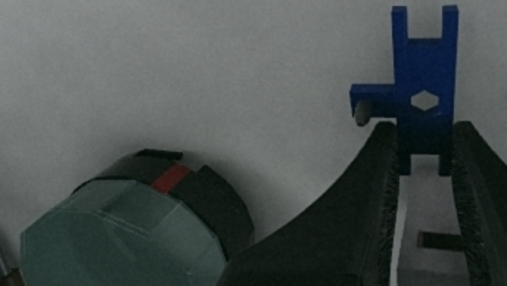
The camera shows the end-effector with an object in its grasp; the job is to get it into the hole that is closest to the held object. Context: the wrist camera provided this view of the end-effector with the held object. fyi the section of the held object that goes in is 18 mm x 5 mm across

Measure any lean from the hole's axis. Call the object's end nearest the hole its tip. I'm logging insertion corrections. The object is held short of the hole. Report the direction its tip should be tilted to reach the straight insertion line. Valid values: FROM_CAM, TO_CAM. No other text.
TO_CAM
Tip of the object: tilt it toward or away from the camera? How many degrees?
Toward, 11°
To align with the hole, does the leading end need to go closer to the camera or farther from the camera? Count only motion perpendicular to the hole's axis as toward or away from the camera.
closer
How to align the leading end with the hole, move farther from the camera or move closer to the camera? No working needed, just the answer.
closer
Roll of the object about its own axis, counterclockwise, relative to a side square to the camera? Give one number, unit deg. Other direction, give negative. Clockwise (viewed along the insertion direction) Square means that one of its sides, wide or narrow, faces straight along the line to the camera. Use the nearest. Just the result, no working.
1
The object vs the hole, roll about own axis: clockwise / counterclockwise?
counterclockwise
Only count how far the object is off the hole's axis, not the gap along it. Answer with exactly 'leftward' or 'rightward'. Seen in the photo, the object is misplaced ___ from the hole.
leftward
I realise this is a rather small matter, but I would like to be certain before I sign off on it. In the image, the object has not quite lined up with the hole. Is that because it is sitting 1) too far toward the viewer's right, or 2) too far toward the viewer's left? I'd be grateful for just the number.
2
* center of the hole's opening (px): (450, 242)
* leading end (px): (424, 171)
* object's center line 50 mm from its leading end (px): (424, 46)
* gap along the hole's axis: 20 mm
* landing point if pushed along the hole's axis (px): (424, 215)
